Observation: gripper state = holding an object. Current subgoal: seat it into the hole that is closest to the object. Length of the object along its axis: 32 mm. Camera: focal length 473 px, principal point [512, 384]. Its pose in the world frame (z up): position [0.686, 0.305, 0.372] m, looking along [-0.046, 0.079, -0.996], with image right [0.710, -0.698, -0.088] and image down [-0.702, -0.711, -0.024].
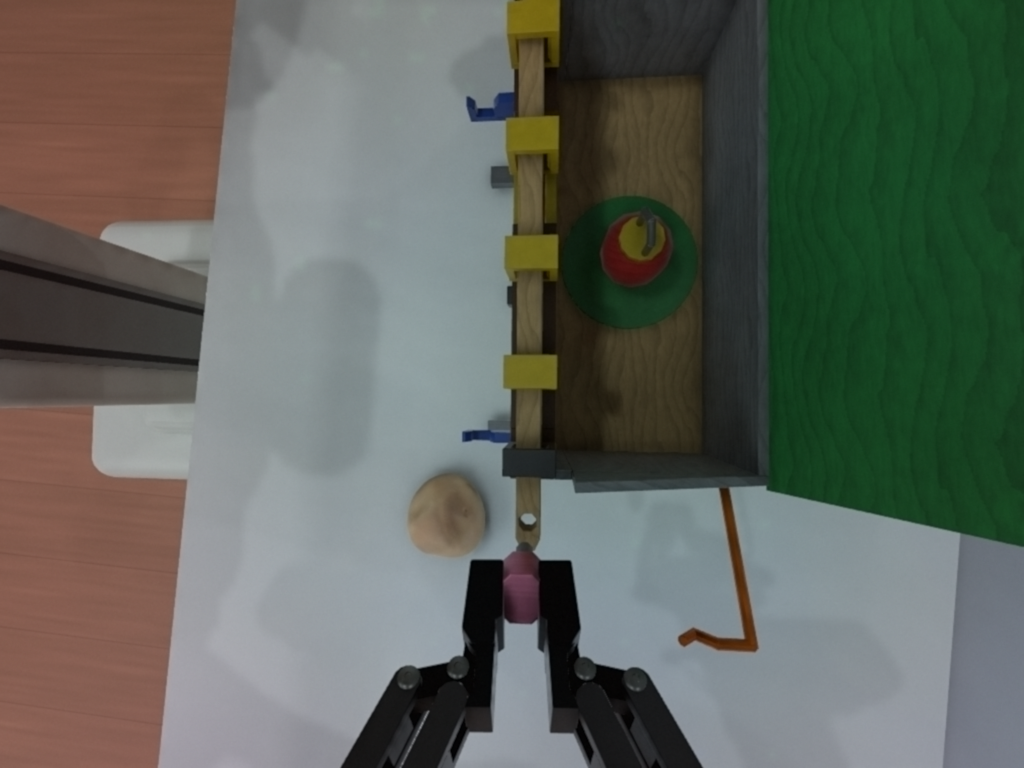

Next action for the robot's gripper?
Tilt the object's rear end 3 degrees left and 5 degrees closer to the camera, pivoting on its leading end. Move the object 0.5 mm left. Then push it straight in.
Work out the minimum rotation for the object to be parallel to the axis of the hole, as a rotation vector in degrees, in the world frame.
[-5, 2, 0]
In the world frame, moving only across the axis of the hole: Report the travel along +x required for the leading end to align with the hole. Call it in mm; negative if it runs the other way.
-0.6
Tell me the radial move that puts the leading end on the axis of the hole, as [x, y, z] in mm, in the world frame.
[-0.6, 0.3, 0.0]
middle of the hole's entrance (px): [527, 522]
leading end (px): [524, 545]
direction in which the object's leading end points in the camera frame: [0.06, -0.07, 1.00]
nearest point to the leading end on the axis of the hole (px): [523, 545]
